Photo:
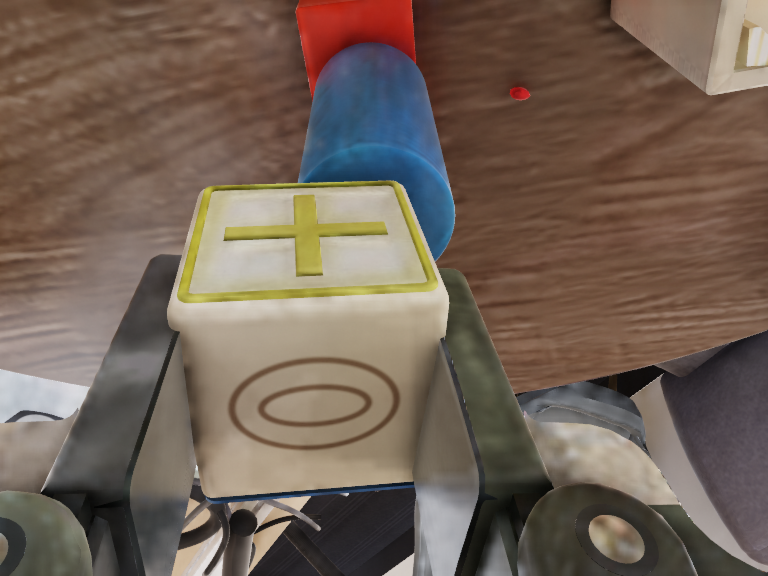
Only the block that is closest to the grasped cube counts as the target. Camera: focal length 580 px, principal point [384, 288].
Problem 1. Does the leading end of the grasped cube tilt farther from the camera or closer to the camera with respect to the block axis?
Farther
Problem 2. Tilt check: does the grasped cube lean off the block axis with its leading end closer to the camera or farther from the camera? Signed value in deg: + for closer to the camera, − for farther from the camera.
-7
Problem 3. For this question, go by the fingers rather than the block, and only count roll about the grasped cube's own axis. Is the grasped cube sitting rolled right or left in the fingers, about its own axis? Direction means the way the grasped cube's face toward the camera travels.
Left
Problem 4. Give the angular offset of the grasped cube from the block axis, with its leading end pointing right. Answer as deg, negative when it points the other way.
-4
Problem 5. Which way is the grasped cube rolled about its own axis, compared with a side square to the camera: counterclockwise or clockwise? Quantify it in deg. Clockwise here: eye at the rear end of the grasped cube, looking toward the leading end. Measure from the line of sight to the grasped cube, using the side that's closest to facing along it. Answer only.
2° counterclockwise
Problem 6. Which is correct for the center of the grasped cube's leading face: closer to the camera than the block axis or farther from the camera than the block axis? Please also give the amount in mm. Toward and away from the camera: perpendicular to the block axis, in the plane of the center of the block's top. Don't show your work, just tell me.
1 mm closer
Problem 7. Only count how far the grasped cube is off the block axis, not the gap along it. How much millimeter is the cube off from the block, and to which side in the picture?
11 mm to the left
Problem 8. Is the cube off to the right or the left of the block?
It's off to the left.
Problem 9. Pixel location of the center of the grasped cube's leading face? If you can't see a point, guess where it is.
[307, 271]
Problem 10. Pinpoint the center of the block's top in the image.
[374, 224]
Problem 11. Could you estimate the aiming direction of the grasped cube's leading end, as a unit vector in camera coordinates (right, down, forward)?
[-0.11, -0.53, 0.84]
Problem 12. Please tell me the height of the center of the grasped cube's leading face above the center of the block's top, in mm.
15
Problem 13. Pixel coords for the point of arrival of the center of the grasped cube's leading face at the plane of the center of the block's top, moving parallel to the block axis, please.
[313, 219]
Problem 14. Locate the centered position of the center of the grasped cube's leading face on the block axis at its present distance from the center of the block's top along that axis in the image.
[376, 277]
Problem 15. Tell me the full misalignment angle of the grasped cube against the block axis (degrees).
8
